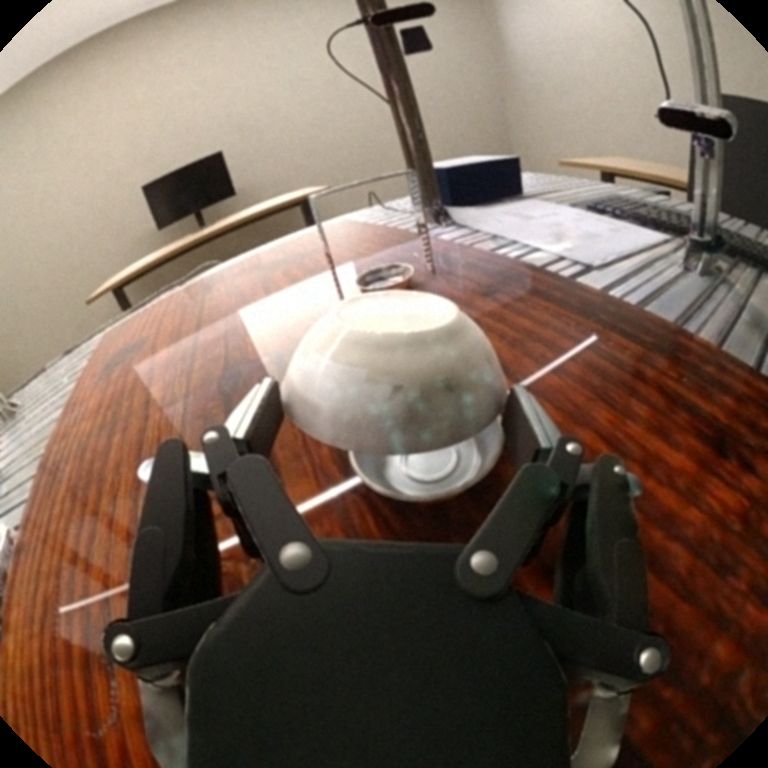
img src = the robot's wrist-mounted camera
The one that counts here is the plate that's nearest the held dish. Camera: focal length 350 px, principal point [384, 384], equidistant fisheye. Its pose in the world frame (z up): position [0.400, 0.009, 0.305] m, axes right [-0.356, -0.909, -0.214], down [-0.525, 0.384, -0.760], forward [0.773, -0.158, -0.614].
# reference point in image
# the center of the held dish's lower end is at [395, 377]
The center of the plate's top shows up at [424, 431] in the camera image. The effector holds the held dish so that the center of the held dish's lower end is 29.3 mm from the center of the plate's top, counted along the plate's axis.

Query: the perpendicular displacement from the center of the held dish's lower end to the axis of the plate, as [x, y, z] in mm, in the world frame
[-9.6, -5.2, 0.0]
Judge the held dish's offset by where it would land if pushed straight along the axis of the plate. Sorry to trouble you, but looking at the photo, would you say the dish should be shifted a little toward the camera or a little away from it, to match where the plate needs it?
toward
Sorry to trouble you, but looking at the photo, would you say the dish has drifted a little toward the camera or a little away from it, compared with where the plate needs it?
away
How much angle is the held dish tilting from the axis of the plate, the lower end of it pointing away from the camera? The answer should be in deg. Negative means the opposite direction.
-6
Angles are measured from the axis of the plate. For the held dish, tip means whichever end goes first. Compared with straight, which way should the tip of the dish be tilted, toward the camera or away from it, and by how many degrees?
Away from the camera, 6°
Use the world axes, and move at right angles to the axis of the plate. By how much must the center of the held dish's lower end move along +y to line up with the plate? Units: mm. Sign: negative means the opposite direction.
-5
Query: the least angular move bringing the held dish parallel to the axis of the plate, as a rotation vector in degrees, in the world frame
[-13, -3, 0]
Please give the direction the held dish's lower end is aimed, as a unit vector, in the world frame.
[-0.05, 0.23, -0.97]
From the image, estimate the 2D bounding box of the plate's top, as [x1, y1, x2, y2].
[347, 379, 505, 499]
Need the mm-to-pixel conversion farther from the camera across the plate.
1.5
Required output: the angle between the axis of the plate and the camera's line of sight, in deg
43
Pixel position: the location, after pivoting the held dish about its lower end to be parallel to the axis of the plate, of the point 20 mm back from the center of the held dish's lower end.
[385, 339]
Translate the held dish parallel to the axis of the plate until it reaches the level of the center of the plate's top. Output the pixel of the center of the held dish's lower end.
[406, 423]
